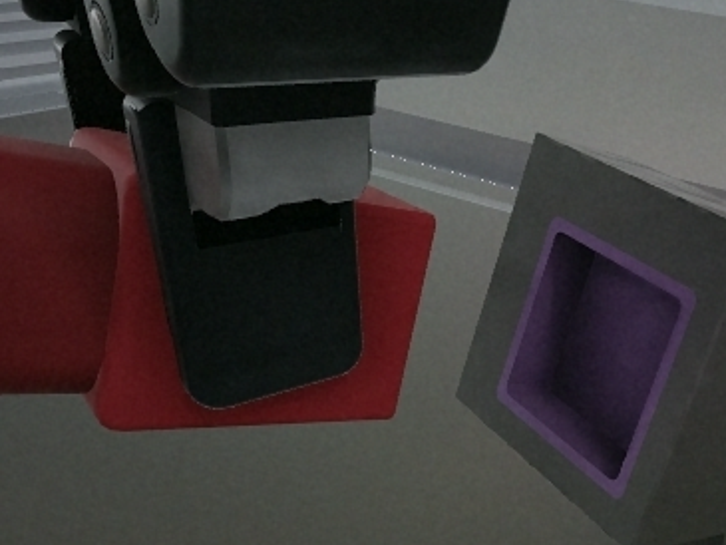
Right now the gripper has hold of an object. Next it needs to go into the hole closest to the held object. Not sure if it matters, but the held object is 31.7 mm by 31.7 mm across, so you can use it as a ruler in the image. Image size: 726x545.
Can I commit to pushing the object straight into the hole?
Not yet. Roll the object 5 degrees clockwise, as seen from its tail end. Move the object 0.81 cm toward the bottom of the picture and 1.66 cm to the near side. Then guide it straight in.
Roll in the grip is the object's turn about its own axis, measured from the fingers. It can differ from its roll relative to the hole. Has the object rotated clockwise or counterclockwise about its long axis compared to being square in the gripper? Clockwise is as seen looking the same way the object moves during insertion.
counterclockwise
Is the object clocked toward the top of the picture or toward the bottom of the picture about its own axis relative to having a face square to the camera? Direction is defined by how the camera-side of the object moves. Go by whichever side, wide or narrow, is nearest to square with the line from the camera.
down
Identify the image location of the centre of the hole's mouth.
(585, 351)
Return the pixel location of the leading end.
(366, 290)
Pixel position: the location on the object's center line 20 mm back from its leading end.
(234, 279)
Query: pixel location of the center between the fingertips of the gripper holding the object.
(232, 329)
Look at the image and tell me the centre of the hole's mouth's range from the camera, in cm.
14.3 cm
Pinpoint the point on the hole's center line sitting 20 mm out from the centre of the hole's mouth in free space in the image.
(492, 348)
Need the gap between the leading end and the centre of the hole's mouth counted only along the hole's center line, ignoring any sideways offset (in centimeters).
3.27
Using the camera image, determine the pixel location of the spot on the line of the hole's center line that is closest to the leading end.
(421, 346)
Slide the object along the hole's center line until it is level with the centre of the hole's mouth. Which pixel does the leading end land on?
(526, 303)
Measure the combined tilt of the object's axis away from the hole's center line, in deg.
1
